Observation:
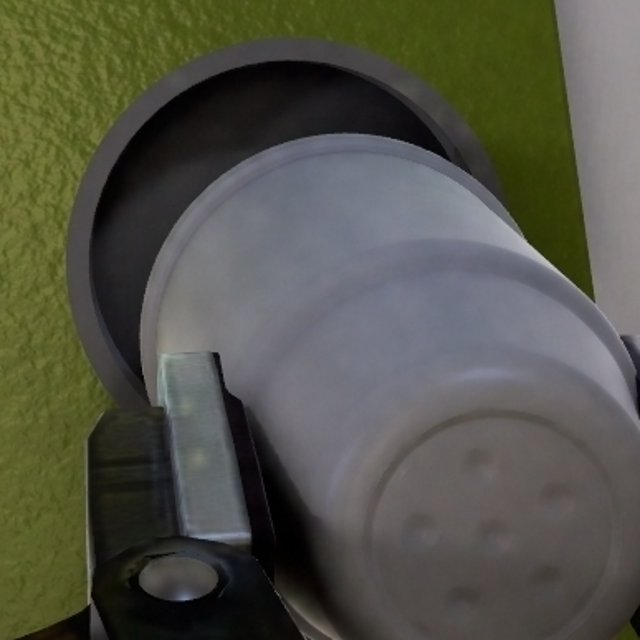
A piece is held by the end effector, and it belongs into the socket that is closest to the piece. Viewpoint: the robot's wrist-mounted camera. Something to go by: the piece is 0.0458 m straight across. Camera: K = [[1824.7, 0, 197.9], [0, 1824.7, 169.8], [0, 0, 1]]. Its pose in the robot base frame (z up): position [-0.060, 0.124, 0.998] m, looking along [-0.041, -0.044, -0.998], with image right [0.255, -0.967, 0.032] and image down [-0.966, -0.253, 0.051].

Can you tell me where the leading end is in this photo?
(340, 332)
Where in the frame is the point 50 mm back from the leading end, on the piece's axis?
(433, 457)
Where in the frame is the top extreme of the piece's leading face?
(343, 131)
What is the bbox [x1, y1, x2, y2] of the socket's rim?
[90, 61, 489, 459]
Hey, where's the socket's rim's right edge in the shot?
(490, 261)
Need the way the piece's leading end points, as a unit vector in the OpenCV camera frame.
[-0.08, -0.13, 0.99]
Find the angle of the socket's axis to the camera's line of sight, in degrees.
7°
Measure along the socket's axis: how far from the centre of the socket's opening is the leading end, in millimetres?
Can't tell exactly from nearly end-on: probably 0 to 11 mm. A look from the side would help.
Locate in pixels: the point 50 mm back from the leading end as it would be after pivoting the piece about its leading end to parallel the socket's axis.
(403, 412)
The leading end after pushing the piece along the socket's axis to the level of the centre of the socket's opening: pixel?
(333, 323)
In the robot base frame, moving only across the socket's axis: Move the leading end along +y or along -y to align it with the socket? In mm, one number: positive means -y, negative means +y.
-6.8
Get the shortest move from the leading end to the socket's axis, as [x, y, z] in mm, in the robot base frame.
[5.7, 6.8, 0.0]
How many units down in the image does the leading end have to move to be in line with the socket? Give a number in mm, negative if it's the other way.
-7.3
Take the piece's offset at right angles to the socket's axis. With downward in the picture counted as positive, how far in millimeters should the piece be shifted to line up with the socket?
-7.3 mm
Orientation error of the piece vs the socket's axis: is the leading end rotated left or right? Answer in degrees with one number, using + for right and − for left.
-3
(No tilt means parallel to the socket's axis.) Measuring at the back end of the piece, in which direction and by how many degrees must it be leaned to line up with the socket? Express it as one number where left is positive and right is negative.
+3°
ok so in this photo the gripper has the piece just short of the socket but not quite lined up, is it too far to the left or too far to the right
too far to the right
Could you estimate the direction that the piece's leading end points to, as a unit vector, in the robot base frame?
[0.06, 0.07, -1.00]
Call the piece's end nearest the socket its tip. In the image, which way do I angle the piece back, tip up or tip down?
Tip down
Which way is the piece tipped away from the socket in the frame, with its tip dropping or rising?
rising
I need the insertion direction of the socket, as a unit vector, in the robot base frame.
[0.00, 0.00, -1.00]
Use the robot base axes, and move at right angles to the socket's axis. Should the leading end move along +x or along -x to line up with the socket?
+x
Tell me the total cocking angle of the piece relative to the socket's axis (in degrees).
6°
